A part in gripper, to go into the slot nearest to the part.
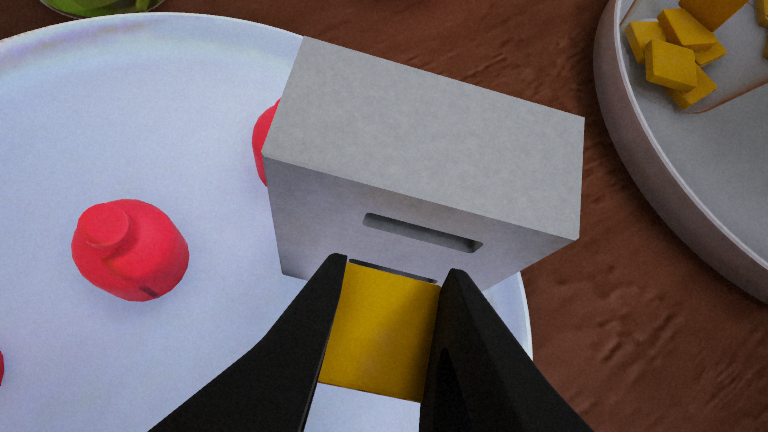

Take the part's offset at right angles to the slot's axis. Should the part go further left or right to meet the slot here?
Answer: right
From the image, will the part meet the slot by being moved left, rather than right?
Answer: No
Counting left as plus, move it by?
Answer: -4.5 mm
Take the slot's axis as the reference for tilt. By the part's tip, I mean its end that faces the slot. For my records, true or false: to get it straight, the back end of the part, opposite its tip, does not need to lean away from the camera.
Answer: True
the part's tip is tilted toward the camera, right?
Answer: yes
